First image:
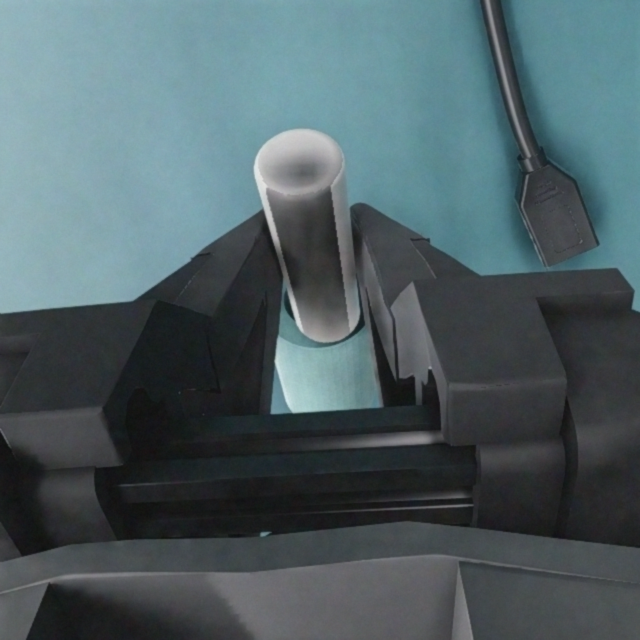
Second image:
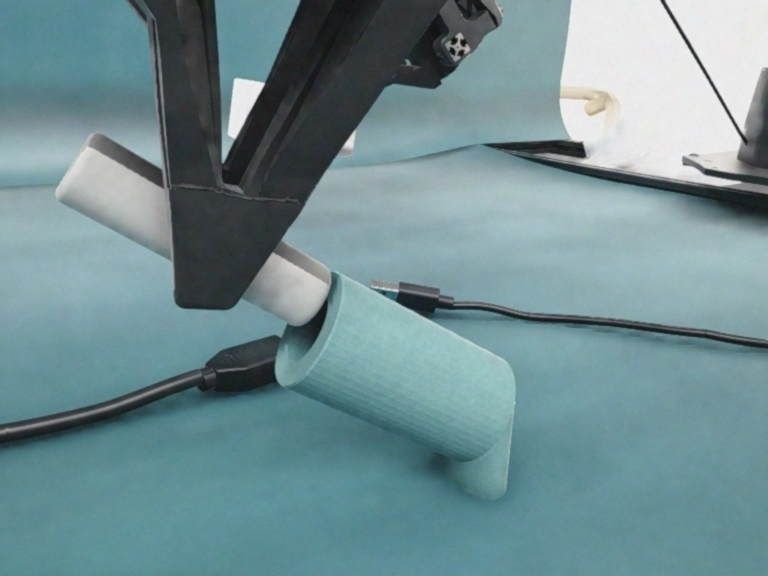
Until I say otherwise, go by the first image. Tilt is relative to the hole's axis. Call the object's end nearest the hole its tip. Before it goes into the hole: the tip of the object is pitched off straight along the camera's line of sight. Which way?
Away from the lens
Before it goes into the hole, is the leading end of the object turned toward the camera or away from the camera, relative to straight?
away
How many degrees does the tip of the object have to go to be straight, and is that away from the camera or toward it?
3°, toward the camera
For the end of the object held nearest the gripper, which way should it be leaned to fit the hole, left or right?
right
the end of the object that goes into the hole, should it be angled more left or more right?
left
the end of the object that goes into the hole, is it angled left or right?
right
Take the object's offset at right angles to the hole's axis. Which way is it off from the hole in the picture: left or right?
Right
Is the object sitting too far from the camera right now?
No
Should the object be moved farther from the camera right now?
Yes
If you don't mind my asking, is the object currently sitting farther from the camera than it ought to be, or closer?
closer
